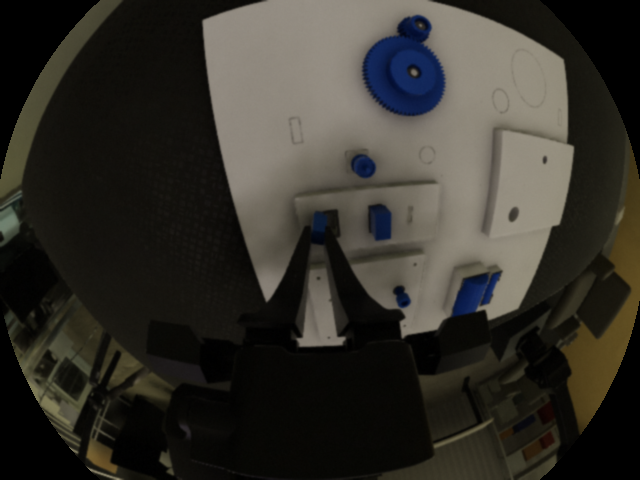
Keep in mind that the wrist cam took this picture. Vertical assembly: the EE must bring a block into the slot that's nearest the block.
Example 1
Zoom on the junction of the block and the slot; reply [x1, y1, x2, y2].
[270, 180, 370, 280]
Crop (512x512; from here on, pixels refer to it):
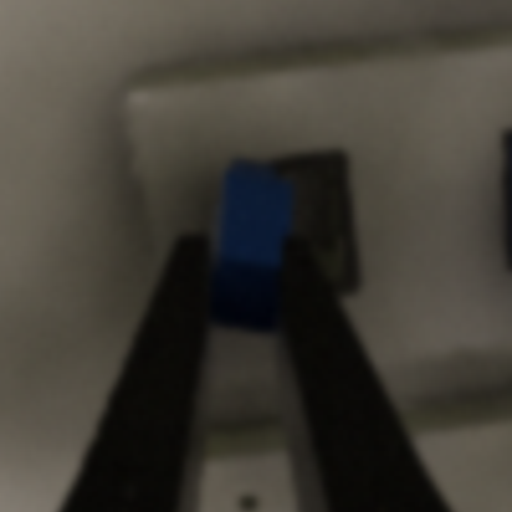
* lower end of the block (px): [241, 217]
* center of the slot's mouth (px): [314, 228]
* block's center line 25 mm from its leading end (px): [246, 292]
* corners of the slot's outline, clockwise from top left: [282, 172], [333, 165], [344, 282], [296, 287]
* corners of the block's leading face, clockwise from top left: [232, 156], [276, 164], [250, 276], [208, 269]
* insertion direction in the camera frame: [-0.03, -0.48, 0.88]
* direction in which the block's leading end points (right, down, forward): [-0.04, -0.46, 0.89]
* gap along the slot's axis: 1.6 mm
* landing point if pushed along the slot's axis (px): [241, 213]
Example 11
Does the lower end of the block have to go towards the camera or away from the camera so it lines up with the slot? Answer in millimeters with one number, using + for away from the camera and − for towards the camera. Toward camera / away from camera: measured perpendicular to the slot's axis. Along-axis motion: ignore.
3.8
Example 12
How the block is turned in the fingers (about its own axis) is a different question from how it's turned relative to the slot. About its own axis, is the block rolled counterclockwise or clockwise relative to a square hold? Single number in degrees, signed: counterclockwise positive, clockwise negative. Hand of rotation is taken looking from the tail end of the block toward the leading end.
-12
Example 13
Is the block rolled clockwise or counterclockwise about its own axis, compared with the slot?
clockwise
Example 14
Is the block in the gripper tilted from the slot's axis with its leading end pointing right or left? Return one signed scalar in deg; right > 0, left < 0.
-1
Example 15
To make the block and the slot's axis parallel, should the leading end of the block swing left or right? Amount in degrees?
right, 1°
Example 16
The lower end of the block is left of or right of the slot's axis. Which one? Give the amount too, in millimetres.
left, 10.7 mm
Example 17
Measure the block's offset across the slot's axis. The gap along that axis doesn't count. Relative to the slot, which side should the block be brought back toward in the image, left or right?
Right
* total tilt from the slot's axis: 2°
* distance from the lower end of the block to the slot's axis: 11.4 mm
